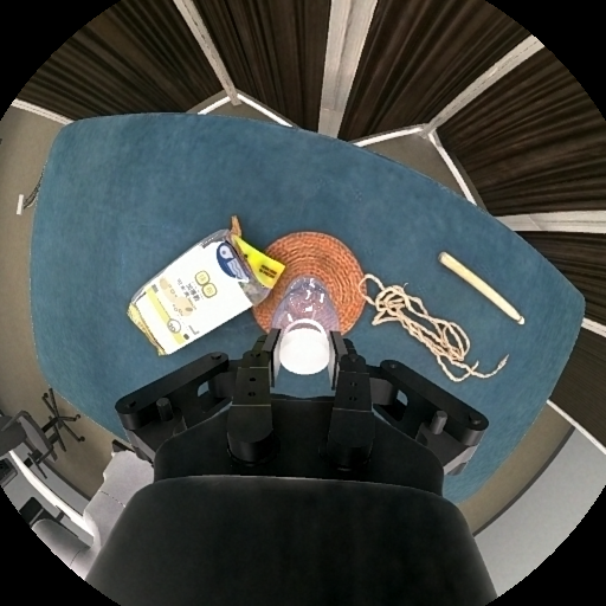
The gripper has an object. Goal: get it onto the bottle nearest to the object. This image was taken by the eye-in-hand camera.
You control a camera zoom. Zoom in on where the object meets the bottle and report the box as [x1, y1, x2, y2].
[260, 290, 380, 410]
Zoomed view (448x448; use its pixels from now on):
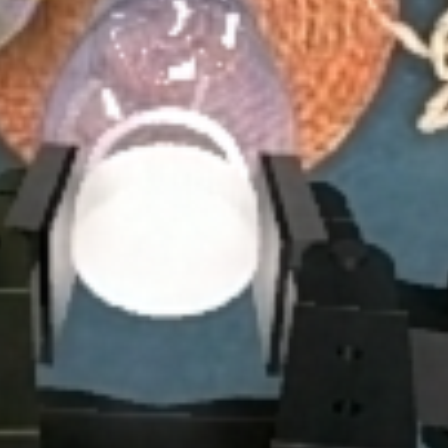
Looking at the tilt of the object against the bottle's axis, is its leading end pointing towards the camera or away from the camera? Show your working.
Leading end at (167, 213)
10 mm back along its center line: (165, 255)
If it were straight, that would be at (166, 238)
The difference has a component of 19.4 px away from the camera
At about 5.52 px/mm, that's 19.4 / 5.52 = 3.5 mm
Its rear end leans asin(3.5 / 10) = 20° that way, so its leading end points towards the camera
Final answer: towards
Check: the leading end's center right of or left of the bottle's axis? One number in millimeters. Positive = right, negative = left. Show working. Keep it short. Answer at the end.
Leading end at (167, 213), bottle at (166, 188)
Gap along the axis ≈ 11.5 mm
Pushed straight on, it lands at (167, 188)
Its miss has a component of 1.6 px right
Scale that way ≈ 5.47 px/mm
Offset = 1.6 / 5.47 = 0.3 mm
Final answer: 0.3
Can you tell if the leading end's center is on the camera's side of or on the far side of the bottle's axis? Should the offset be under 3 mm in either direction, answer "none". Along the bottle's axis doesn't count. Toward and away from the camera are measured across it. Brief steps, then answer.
Leading end at (167, 213), bottle at (166, 188)
Gap along the axis ≈ 11.5 mm
Pushed straight on, it lands at (167, 188)
Its miss has a component of 0.1 px towards the camera
Scale that way ≈ 5.05 px/mm
Offset = 0.1 / 5.05 = 0.0 mm
Final answer: none
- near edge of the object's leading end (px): (169, 142)
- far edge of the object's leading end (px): (164, 274)
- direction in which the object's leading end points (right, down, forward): [0.04, -0.56, 0.83]
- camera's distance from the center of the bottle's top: 16.8 cm
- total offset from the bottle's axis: 0.3 mm
